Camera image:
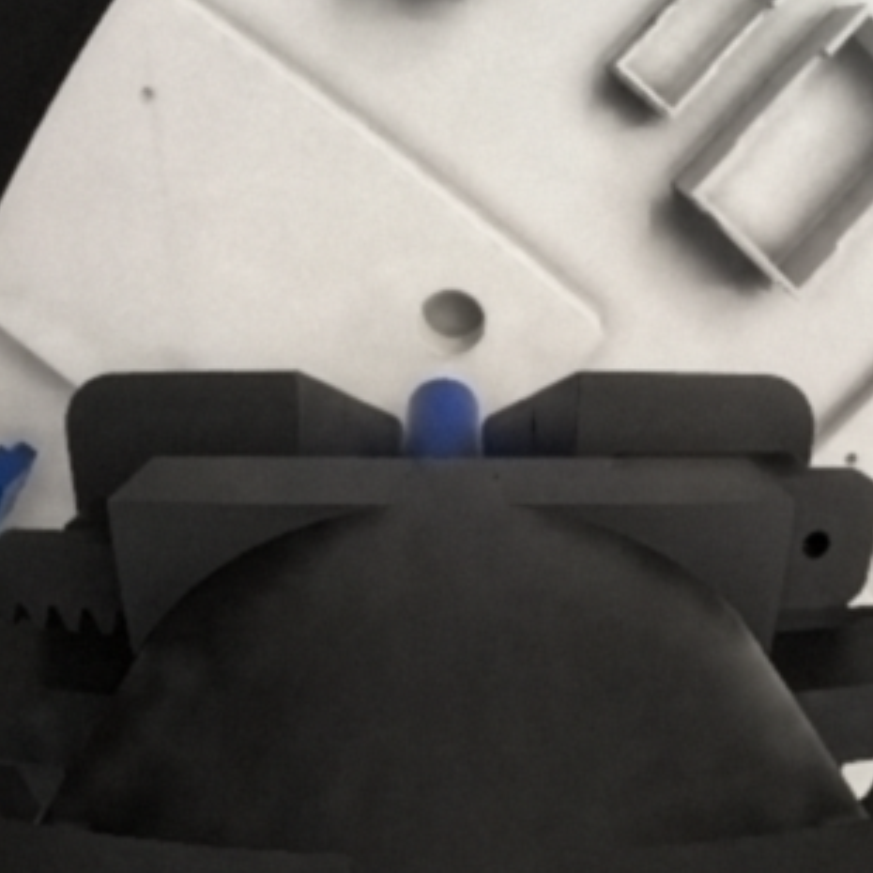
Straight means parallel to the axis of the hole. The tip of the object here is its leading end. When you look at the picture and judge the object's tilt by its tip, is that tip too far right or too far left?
The tip is too far left.
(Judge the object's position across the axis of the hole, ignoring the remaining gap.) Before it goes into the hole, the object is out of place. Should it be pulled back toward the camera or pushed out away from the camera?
Pulled back
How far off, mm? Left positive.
-2 mm
